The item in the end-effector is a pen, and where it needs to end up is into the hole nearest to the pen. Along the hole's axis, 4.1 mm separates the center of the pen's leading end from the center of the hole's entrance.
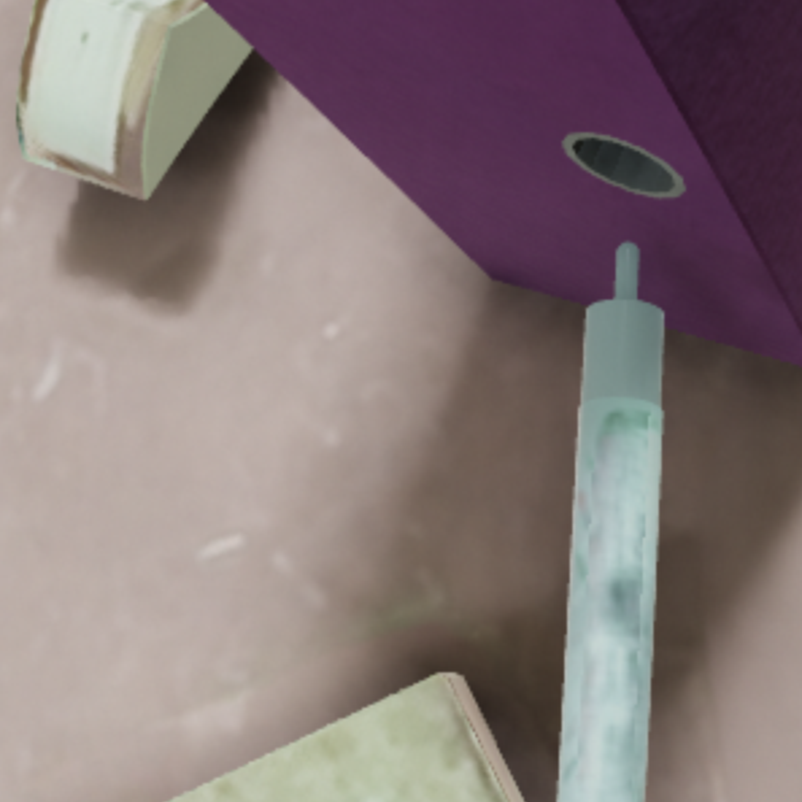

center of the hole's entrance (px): (623, 166)
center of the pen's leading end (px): (628, 242)
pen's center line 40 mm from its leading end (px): (607, 668)
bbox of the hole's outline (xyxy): [572, 138, 674, 192]
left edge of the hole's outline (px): (572, 145)
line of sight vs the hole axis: 70 degrees
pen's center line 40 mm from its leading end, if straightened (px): (465, 639)
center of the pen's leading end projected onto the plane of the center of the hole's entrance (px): (643, 205)
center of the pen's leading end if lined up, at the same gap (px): (606, 205)
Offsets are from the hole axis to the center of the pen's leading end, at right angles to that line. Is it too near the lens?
No
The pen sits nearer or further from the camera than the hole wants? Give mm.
Further, 8 mm.
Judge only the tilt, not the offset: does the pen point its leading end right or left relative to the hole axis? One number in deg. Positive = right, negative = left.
-18
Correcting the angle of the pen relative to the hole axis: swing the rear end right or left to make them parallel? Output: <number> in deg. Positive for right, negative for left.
-18
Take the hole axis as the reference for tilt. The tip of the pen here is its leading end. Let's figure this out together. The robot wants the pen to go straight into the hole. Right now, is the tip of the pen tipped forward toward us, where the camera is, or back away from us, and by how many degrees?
Back away from us, 8 degrees.
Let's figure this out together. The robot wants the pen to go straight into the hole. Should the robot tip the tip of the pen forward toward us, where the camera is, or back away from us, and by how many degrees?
Forward toward us, 8 degrees.
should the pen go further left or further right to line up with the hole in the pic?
further left
